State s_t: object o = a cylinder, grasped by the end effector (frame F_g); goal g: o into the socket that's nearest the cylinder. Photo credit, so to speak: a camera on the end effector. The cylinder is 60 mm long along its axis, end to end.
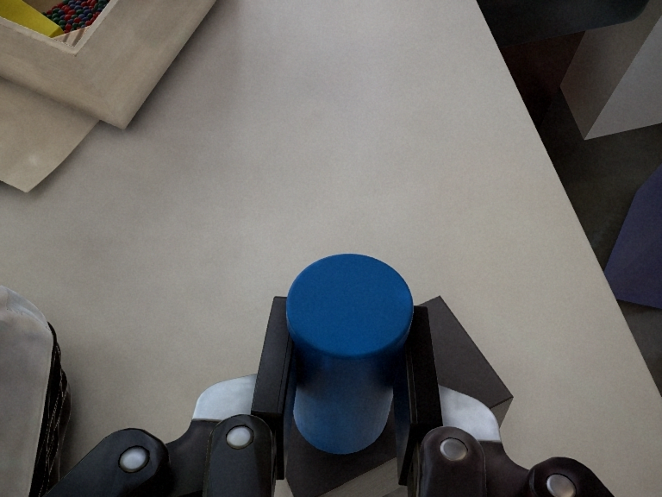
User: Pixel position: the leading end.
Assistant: [340, 408]
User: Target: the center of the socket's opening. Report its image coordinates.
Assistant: [342, 408]
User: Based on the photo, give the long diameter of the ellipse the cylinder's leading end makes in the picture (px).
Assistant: 95
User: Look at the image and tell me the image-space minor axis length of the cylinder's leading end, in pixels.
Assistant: 88
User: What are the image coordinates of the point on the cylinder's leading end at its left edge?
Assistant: [293, 411]
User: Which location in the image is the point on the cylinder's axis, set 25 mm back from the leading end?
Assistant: [344, 371]
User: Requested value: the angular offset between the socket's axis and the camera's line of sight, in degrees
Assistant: 23
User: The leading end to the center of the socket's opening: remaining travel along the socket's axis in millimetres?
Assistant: 9 mm
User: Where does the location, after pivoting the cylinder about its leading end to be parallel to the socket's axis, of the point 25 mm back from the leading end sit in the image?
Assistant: [337, 371]
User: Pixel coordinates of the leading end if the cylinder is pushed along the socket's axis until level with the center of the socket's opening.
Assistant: [341, 420]
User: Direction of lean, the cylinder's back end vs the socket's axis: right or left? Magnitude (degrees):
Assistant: 4 deg right
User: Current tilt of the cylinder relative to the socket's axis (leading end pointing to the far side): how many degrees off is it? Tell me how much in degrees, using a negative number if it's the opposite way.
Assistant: 0
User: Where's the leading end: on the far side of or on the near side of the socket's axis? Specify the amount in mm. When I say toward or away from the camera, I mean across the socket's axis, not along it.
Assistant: 4 mm to the near side
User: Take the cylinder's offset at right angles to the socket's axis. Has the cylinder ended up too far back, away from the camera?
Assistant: No
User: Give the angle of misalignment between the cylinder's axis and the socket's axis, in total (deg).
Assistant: 4
